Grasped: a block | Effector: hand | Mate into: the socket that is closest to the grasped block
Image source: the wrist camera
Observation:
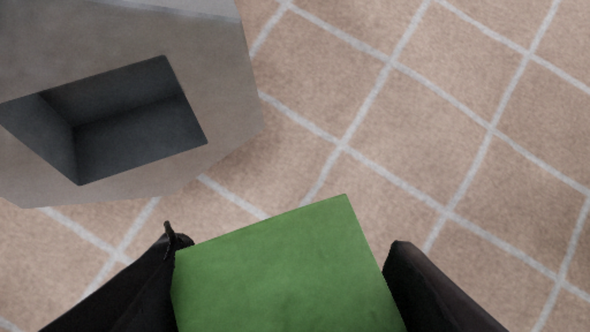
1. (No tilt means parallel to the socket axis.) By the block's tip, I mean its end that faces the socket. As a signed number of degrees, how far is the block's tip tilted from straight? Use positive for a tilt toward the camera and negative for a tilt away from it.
+3°
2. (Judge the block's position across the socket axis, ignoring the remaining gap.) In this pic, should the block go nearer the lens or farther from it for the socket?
Nearer
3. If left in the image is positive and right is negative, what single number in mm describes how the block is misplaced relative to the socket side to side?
-24.6 mm
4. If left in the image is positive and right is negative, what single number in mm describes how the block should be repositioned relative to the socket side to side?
+24.6 mm
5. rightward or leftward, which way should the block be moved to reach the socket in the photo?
leftward
